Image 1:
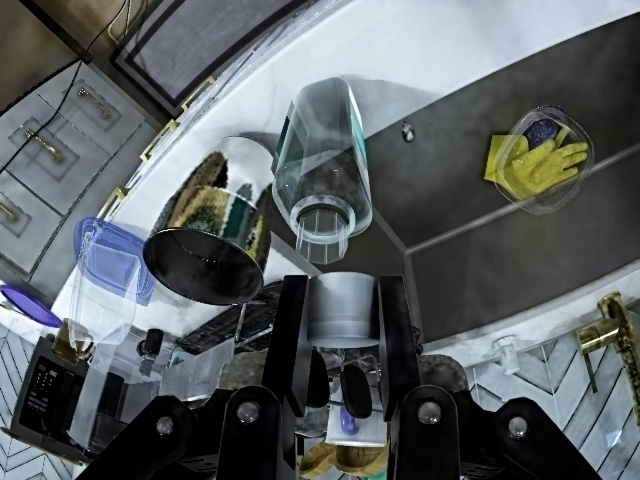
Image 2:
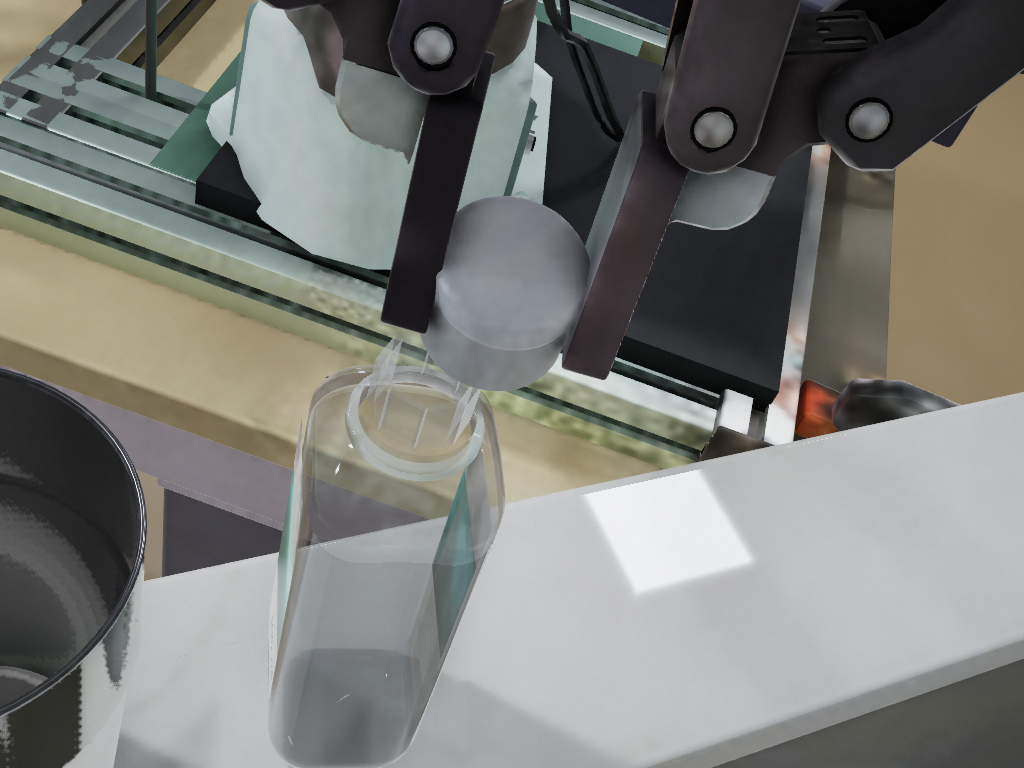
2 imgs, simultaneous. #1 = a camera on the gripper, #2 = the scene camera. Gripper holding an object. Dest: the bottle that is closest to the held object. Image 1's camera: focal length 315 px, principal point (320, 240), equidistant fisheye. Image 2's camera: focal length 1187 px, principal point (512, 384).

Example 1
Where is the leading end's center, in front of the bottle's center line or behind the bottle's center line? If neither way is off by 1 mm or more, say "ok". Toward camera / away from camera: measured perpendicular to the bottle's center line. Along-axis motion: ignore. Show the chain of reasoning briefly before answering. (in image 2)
Image 2: leading end at (491, 326), bottle at (430, 369)
Image 1: leading end at (342, 284), bottle at (321, 249)
Let g be the gap along the axis, d the offset away from image 2's camera, and s the offset to the right in image 2
s ≈ 7.4 mm
In image 2 it looks 9.1 mm out along the axis: 0.68 g + 0.73 d - 0.02 s = 9.1
In image 1 it looks 10.7 mm out along the axis: 0.77 g - 0.64 d - 0.06 s = 10.7
Solving: g = 14.1 mm, d = -0.5 mm
Answer: ok

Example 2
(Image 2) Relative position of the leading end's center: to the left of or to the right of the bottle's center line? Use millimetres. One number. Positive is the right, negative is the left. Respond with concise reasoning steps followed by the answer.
Leading end at (491, 326), bottle at (430, 369)
Gap along the axis ≈ 14.1 mm
Pushed straight on, it lands at (472, 384)
Its miss has a component of 44.8 px to the right
Scale that way ≈ 6.04 px/mm
Offset = 44.8 / 6.04 = 7.4 mm
Answer: 7.4

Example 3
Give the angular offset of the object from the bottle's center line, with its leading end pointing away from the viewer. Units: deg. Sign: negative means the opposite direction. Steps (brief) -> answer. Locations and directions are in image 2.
Leading end at (491, 326)
10 mm back along its center line: (503, 293)
If it were straight, that would be at (505, 281)
The difference has a component of 11.3 px toward the viewer
At about 4.46 px/mm, that's 11.3 / 4.46 = 2.5 mm
Its rear end leans asin(2.5 / 10) = 14° that way, so its leading end points away from the viewer
Answer: 14
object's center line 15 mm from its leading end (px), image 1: (342, 331)
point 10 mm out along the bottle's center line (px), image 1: (319, 273)
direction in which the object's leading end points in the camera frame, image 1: [0.02, -0.89, 0.45]
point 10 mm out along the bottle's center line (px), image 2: (441, 328)
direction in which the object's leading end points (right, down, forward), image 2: [-0.19, 0.45, 0.87]
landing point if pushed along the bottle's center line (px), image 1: (342, 250)

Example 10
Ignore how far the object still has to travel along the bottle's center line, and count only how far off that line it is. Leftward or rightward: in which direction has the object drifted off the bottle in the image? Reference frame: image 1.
Rightward

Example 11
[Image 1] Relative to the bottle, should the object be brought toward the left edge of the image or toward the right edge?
It should be brought toward the left edge.
